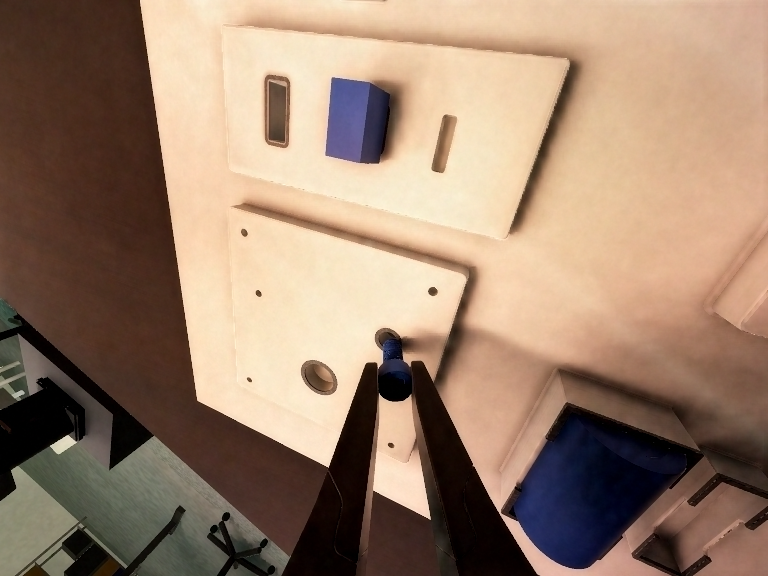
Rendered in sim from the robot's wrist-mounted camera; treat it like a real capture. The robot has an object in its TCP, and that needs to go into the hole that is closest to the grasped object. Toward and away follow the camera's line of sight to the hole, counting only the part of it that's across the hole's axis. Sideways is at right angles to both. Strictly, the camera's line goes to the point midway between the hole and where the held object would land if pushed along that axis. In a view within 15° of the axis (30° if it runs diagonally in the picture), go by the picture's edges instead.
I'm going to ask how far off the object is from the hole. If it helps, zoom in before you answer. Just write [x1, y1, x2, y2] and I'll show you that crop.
[340, 290, 450, 400]
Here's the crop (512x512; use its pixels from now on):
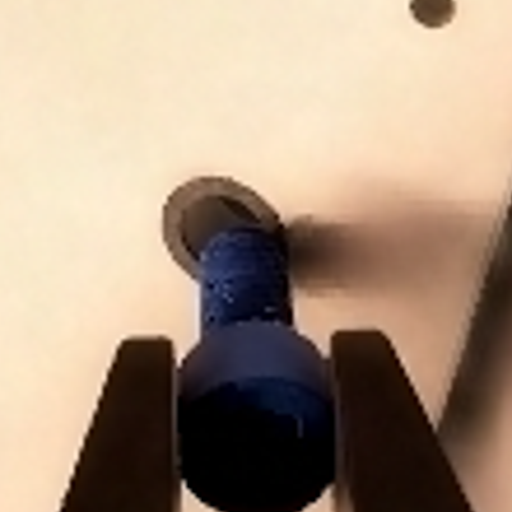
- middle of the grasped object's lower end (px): (242, 265)
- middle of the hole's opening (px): (223, 236)
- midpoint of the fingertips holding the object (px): (235, 355)
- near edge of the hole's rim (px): (243, 203)
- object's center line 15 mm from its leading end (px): (251, 355)
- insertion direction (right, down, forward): [0.35, -0.36, 0.87]
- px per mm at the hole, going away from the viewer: 8.5
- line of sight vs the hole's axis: 37 degrees
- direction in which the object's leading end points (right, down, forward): [-0.02, -0.31, 0.95]
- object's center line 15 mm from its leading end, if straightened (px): (184, 360)
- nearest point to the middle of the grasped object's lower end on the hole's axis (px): (215, 247)
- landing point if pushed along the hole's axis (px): (250, 253)
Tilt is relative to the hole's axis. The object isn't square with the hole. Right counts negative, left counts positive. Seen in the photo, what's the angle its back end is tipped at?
-17°
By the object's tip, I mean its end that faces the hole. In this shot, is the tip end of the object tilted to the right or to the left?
It's tilted to the left.
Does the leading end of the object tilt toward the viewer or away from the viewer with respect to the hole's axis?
away
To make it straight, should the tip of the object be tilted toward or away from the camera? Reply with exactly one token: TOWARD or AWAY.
TOWARD
